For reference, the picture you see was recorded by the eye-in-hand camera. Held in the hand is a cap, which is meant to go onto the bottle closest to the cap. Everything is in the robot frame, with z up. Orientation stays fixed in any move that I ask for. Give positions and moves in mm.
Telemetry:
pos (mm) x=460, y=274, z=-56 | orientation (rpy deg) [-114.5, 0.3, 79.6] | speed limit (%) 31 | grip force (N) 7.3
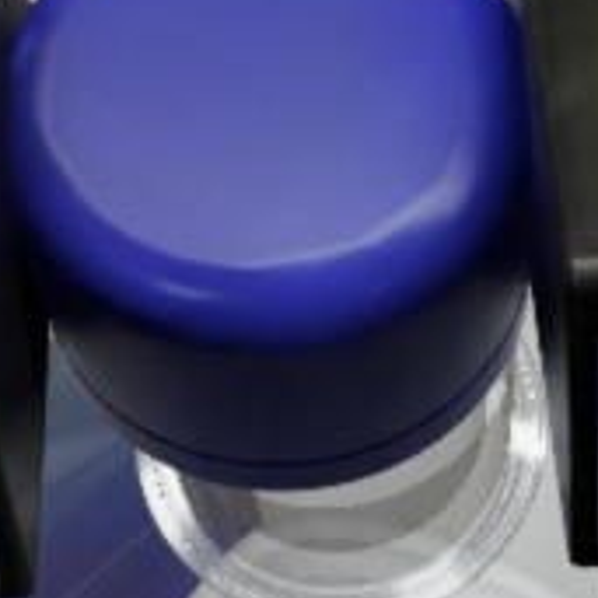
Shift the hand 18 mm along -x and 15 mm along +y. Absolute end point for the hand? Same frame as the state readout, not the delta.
x=442, y=289, z=-56
